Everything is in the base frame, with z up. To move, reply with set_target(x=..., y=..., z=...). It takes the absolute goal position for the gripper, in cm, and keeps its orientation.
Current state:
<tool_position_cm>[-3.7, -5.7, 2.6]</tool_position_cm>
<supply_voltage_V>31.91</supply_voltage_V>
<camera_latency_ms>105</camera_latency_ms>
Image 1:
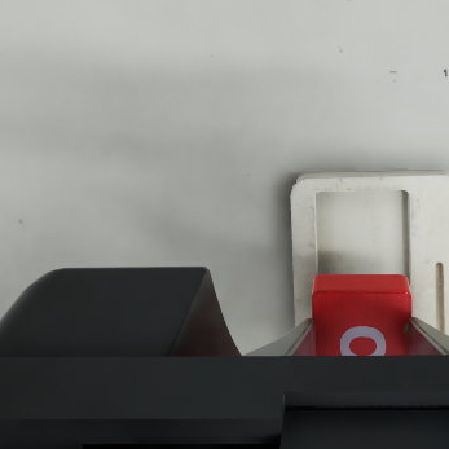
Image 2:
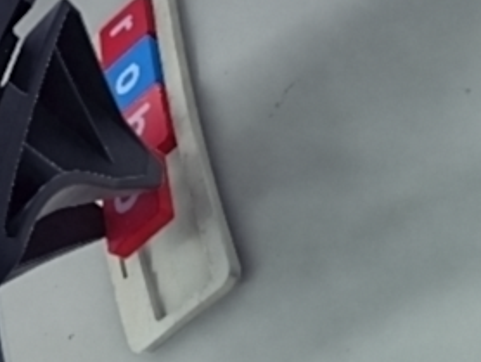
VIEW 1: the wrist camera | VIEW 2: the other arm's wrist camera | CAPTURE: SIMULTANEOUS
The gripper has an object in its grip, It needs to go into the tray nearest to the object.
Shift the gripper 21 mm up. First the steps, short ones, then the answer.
Now at [-3.7, -5.7, 2.6]
Move by [0.0, 0.0, 2.1]
x: -3.7 + 0.0 = -3.7
y: -5.7 + 0.0 = -5.7
z: 2.6 + 2.1 = 4.7
=> set_target(x=-3.7, y=-5.7, z=4.7)
